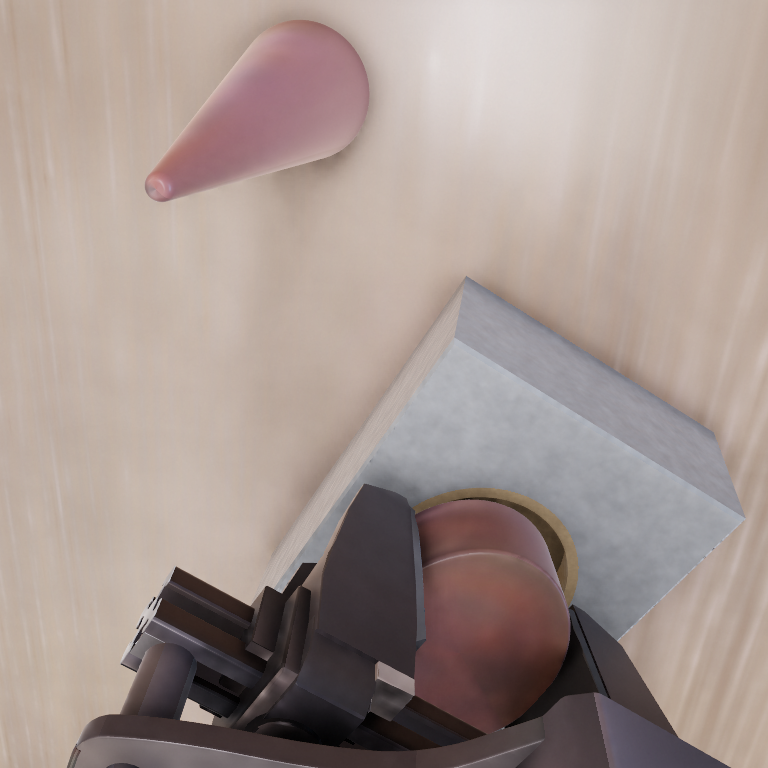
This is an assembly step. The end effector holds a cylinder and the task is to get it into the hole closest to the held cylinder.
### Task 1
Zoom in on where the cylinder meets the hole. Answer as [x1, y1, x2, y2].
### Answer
[240, 320, 610, 690]
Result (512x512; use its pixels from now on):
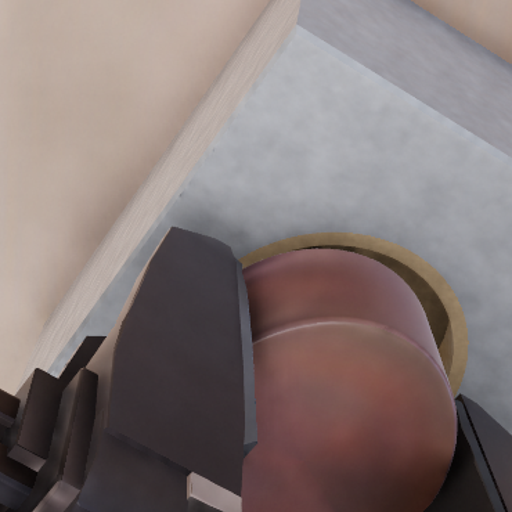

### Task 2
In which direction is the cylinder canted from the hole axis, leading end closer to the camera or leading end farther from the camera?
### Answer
Farther

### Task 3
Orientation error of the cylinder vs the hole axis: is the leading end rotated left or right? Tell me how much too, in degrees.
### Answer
Left, 8.5°

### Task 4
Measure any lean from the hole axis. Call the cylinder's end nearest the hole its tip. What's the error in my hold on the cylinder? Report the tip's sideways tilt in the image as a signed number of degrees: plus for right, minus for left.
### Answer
-8.5°

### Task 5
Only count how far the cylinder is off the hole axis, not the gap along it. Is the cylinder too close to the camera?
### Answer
Yes.

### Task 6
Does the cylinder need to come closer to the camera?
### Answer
No.

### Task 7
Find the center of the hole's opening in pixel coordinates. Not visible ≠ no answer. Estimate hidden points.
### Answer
(316,362)

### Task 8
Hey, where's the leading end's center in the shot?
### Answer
(292,377)

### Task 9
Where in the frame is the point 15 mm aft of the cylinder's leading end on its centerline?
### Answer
(302,448)

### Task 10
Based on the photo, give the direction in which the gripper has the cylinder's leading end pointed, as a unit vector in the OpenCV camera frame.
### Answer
[-0.01, -0.36, 0.93]

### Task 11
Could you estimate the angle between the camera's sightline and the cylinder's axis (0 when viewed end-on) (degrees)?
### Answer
34.5°

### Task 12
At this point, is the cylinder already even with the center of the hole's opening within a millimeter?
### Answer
No

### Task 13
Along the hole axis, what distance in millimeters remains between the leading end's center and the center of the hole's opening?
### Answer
11.6 mm

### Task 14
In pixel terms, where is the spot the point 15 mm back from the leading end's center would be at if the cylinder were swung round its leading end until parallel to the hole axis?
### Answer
(282,457)

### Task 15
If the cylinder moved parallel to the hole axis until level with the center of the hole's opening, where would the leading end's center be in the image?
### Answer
(299,323)
